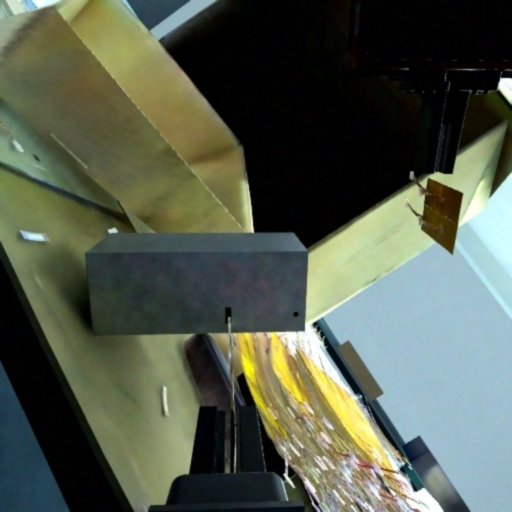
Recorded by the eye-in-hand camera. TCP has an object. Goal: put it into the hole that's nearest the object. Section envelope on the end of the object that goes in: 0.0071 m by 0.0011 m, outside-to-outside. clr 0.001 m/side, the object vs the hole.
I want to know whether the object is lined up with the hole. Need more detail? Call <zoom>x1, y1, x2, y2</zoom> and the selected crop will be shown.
<zoom>180, 270, 280, 370</zoom>
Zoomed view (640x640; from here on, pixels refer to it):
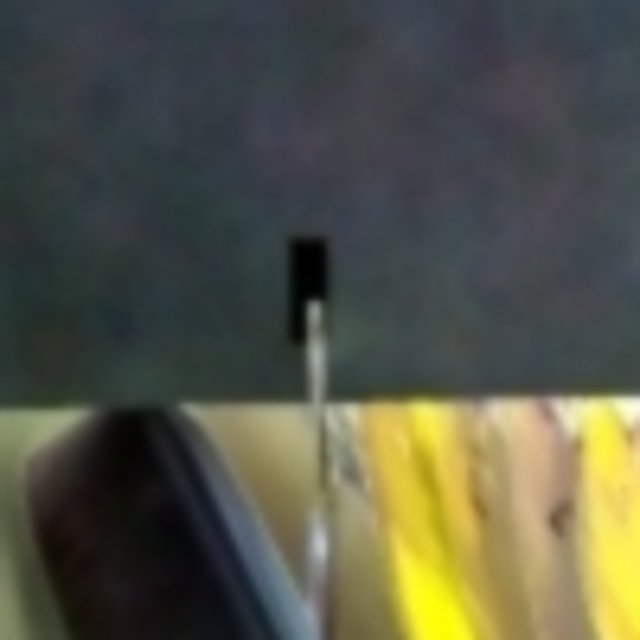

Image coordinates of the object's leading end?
(315, 336)

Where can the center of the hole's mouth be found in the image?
(309, 291)

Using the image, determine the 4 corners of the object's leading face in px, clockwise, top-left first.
(309, 300), (321, 299), (321, 372), (310, 372)

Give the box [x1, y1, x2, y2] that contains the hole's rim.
[290, 241, 327, 340]

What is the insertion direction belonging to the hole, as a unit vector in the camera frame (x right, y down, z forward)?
[-0.07, -0.25, 0.96]

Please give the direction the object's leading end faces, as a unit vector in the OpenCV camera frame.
[-0.07, -0.33, 0.94]

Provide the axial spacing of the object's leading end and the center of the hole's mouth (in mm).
0.9 mm

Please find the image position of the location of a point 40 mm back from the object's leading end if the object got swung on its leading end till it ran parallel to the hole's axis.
(321, 557)

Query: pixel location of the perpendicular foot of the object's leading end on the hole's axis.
(309, 295)

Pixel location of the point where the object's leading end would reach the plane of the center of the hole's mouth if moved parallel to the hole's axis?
(315, 332)

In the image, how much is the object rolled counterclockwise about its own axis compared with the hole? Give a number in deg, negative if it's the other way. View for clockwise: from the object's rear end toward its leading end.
0

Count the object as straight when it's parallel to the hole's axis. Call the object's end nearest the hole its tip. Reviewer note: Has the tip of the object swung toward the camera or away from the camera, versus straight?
The tip has swung 4° toward the camera.

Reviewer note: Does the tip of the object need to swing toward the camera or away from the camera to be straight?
The tip needs to swing 4° away from the camera.

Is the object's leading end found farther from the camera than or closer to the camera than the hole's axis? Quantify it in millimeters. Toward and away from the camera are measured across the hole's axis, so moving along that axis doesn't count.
Farther, 3.9 mm

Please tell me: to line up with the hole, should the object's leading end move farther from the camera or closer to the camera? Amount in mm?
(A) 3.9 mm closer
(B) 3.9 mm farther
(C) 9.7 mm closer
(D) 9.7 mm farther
A
